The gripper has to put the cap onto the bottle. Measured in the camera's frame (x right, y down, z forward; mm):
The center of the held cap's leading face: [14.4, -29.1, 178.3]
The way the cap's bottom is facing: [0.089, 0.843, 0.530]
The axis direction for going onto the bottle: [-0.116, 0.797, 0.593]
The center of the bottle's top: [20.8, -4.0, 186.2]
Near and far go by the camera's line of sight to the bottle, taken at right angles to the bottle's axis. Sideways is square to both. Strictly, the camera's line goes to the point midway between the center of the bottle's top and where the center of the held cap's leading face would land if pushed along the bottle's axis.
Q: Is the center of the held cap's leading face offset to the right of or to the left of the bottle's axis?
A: left
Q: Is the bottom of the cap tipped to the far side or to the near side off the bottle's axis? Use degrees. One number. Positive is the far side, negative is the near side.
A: -2
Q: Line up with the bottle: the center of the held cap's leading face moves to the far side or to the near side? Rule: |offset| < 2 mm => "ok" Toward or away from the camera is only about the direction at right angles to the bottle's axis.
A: near side
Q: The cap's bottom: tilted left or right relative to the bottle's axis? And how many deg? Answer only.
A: right, 12 degrees
